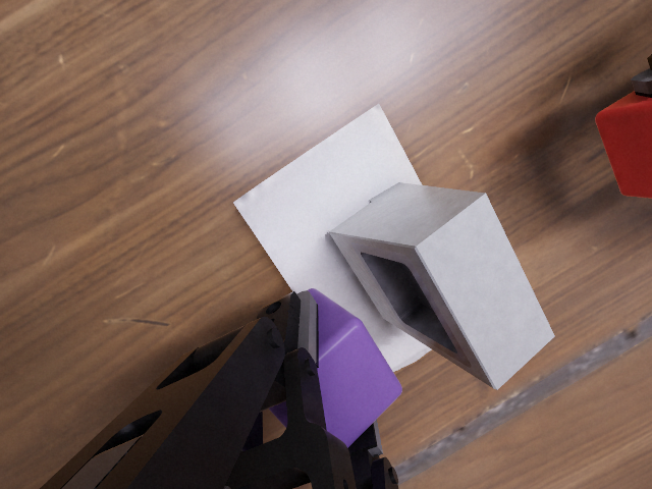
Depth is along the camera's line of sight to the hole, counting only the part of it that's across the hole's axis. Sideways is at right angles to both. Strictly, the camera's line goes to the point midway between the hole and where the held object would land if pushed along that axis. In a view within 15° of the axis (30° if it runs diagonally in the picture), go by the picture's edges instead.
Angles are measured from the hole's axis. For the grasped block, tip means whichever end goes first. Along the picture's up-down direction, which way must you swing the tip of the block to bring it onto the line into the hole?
Downward
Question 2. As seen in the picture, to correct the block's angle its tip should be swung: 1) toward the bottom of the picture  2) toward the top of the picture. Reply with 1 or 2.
1
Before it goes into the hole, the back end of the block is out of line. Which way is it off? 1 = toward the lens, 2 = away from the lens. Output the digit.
1
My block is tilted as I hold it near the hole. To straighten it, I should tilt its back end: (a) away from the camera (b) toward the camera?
a
